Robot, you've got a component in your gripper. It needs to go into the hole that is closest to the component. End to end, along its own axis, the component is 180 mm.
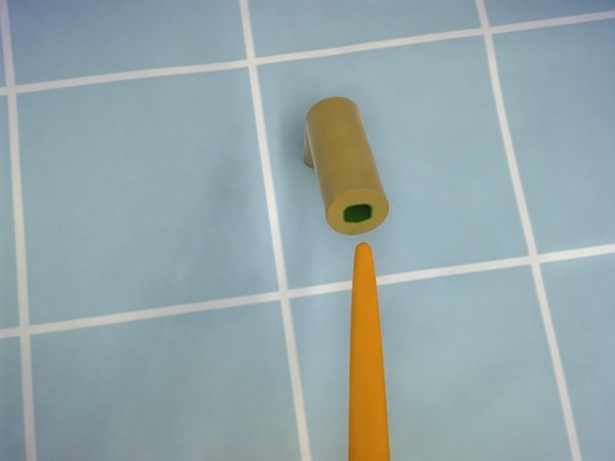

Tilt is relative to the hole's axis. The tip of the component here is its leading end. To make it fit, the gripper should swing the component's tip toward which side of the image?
Left
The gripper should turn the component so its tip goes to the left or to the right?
So the tip goes to the left.
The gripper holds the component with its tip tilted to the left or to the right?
The tip is tilted to the right.
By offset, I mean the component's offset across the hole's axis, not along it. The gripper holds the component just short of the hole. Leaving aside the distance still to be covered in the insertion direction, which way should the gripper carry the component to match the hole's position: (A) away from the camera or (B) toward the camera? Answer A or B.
B
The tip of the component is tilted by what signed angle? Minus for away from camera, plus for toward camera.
+4°
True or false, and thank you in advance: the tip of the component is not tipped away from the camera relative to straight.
True
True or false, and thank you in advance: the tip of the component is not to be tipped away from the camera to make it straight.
False
